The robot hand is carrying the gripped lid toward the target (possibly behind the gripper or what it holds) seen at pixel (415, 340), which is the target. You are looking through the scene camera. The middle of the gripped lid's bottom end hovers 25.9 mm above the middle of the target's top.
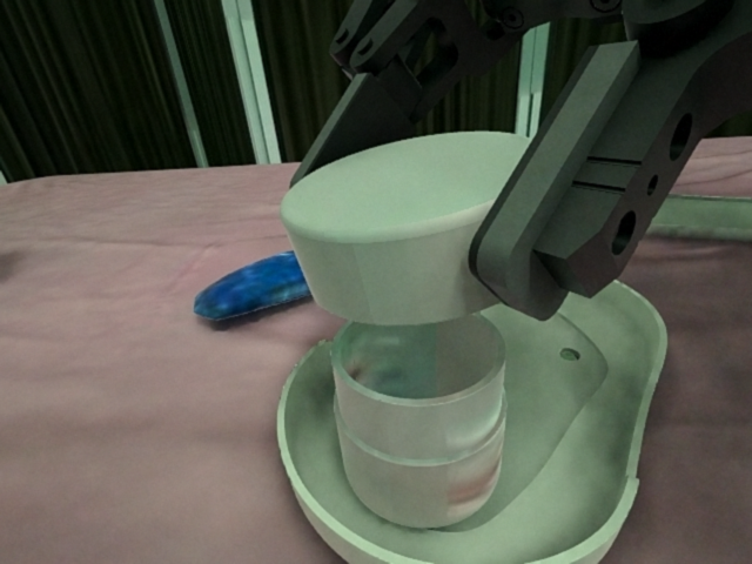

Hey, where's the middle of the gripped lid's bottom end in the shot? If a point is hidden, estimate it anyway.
[420, 249]
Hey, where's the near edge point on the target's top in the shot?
[417, 406]
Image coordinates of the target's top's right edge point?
[505, 339]
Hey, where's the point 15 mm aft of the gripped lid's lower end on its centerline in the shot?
[410, 188]
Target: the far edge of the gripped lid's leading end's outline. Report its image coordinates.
[416, 204]
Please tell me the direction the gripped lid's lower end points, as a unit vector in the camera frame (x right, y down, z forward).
[0.21, 0.82, 0.53]
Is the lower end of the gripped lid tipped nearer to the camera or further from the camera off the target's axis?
Further
